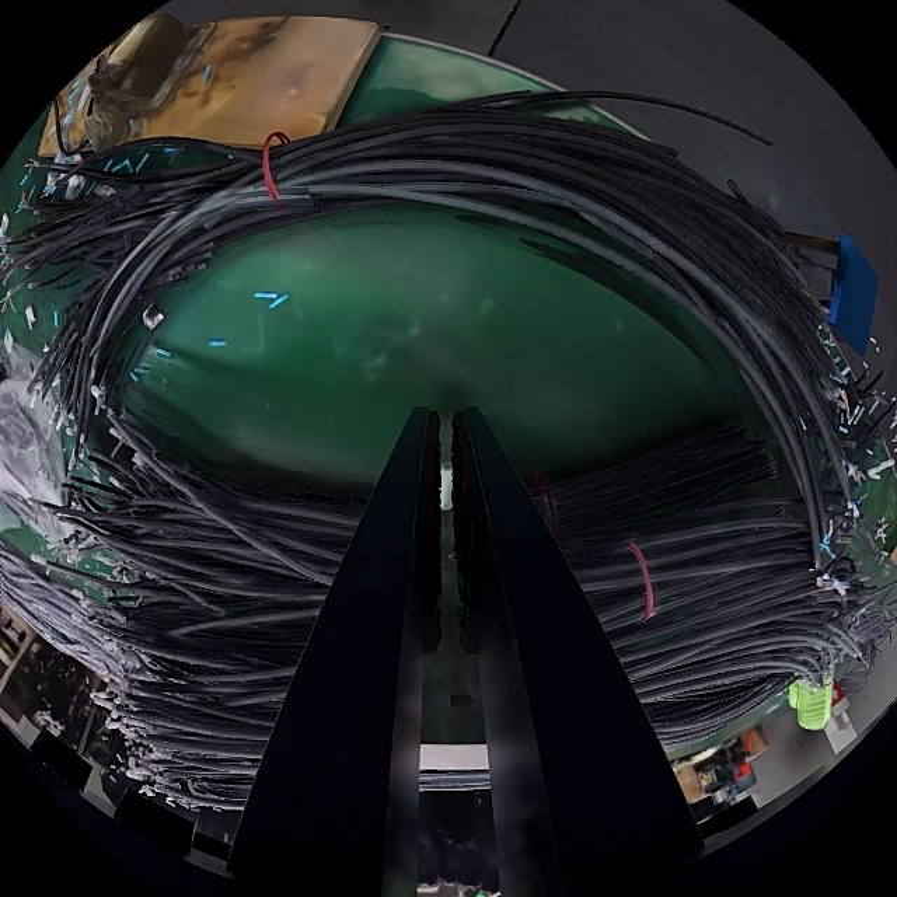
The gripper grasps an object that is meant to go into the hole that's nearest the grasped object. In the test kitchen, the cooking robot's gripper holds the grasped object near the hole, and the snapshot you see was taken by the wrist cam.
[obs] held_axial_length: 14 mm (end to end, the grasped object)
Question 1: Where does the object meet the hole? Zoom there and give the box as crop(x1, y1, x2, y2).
crop(380, 420, 530, 570)
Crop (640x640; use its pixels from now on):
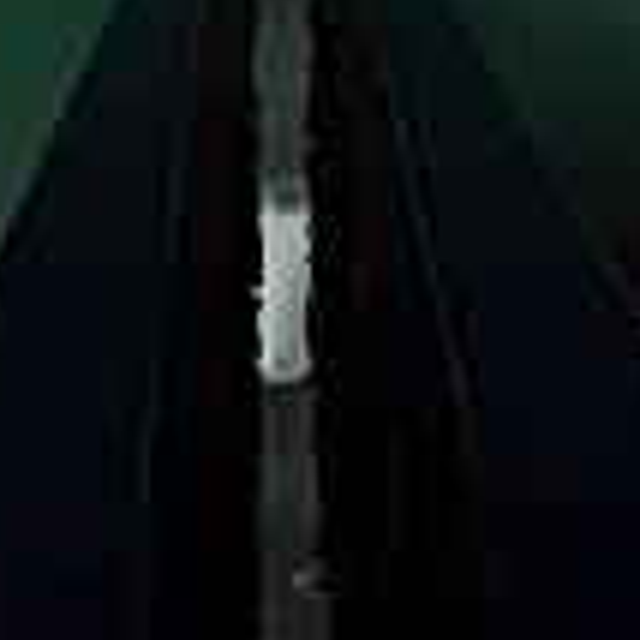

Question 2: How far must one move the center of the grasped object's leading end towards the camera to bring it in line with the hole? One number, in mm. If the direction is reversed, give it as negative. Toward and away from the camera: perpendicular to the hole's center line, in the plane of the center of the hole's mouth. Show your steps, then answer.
Leading end at (278, 387), hole at (334, 586)
Gap along the axis ≈ 8.7 mm
Pushed straight in, it lands at (277, 491)
Its miss has a component of 93.3 px farther from the camera
Scale that way ≈ 10.57 px/mm
Offset = 93.3 / 10.57 = 8.8 mm
=> 8.8
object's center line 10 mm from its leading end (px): (281, 245)
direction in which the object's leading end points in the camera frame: [-0.02, 0.93, 0.36]
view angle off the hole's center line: 45°
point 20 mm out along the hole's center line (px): (344, 321)
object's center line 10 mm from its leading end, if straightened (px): (279, 253)
